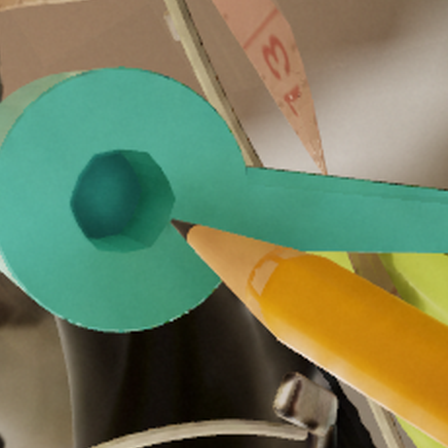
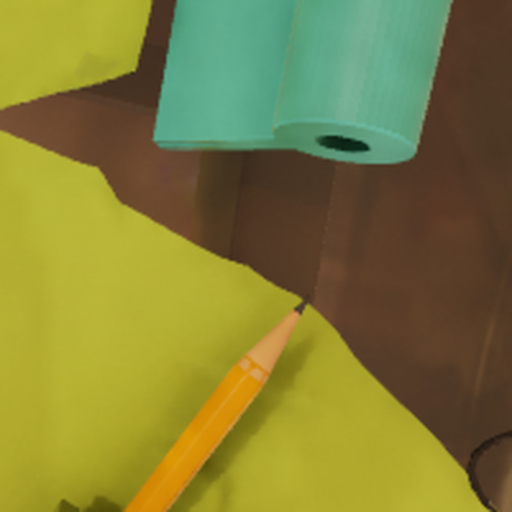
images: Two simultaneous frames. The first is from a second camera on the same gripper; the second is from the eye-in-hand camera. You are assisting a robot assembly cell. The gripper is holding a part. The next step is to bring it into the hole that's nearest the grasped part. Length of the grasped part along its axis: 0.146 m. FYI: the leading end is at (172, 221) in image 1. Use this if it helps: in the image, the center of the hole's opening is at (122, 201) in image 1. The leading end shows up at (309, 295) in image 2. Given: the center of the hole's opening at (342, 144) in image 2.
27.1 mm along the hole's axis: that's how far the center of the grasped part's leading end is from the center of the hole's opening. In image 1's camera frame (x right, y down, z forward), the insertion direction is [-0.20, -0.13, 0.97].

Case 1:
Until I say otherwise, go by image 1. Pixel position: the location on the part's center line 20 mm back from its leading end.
(309, 303)

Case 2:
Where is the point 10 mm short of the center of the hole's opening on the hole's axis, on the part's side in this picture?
(140, 206)

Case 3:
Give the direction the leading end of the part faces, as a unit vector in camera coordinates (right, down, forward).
[-0.53, -0.37, 0.76]

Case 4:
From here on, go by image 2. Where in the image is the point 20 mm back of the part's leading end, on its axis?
(244, 381)

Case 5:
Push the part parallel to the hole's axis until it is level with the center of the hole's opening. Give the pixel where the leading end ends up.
(342, 143)

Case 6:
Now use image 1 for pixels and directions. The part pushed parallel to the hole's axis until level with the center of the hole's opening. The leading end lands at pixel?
(119, 204)

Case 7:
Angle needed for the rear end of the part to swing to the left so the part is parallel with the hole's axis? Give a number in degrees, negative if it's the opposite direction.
21

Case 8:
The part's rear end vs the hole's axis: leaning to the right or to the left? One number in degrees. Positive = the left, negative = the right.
-21

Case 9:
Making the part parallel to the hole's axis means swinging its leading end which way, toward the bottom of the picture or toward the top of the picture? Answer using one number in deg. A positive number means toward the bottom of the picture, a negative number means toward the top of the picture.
15

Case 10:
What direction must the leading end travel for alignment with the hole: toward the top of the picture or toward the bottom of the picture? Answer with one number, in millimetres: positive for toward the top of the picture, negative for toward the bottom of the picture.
0.3

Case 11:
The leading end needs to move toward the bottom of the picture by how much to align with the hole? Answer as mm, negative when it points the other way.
-0.3
